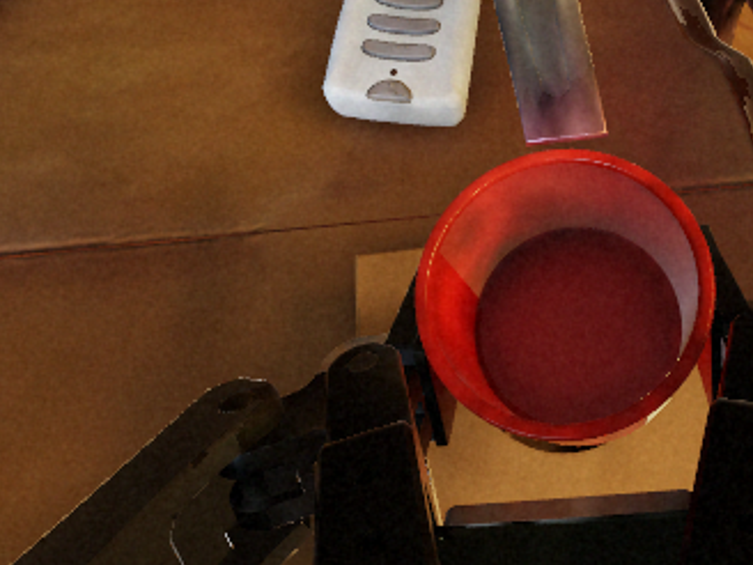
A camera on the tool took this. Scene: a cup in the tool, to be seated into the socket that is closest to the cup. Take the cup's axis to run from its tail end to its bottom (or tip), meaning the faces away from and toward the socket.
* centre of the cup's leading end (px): [576, 327]
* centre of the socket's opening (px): [561, 352]
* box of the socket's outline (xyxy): [467, 264, 656, 453]
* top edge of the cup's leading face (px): [573, 223]
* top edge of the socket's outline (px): [560, 263]
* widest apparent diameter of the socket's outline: 192 px
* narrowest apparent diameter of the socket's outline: 187 px
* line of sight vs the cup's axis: 13 degrees
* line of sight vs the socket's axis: 15 degrees

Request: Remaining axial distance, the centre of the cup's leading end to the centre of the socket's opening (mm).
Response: Can't tell exactly from nearly end-on: probably 22 to 40 mm. A look from the side would help.
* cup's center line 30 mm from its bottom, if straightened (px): [591, 278]
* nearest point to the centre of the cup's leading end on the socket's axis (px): [572, 311]
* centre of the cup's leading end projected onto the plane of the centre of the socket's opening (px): [565, 365]

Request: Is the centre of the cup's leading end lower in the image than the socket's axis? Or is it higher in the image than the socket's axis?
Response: lower

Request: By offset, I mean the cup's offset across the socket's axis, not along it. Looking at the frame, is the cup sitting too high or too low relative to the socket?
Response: Too low

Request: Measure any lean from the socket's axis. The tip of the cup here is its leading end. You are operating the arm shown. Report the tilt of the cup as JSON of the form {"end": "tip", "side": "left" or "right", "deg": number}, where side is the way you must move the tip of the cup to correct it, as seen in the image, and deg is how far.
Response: {"end": "tip", "side": "left", "deg": 10}

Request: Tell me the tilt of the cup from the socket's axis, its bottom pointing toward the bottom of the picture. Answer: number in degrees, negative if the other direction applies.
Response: -4

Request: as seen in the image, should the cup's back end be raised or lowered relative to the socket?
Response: it should be raised.

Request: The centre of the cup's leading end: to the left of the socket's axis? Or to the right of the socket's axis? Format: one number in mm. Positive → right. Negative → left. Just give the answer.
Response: 1

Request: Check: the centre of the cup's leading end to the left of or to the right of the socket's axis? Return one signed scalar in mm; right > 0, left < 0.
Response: 1
